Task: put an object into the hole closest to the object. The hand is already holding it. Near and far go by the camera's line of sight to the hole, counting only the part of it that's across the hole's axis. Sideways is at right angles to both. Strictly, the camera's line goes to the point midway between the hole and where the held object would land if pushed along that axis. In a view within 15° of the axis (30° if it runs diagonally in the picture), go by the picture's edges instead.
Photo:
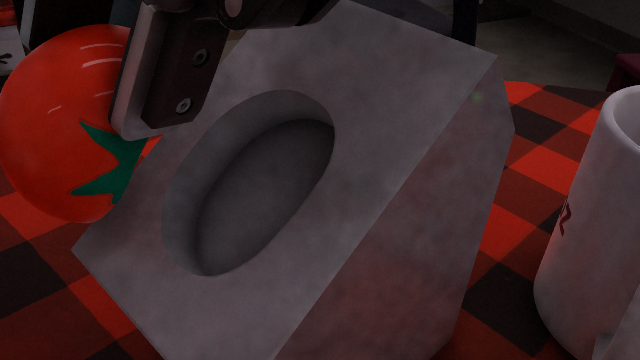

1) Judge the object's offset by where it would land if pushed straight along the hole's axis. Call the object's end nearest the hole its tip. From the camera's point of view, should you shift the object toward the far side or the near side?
The near side
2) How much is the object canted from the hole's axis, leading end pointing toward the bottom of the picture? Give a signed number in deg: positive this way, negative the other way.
-22
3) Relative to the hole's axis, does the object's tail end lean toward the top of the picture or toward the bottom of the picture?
Down
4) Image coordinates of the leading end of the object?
(103, 125)
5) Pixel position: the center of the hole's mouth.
(241, 176)
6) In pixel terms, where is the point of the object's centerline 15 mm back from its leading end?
(55, 117)
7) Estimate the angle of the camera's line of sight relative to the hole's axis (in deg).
41
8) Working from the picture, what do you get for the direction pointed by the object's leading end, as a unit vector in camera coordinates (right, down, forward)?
[0.57, 0.08, 0.82]
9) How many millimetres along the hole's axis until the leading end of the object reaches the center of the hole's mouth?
19.5 mm
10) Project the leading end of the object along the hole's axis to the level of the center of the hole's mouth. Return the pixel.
(145, 155)
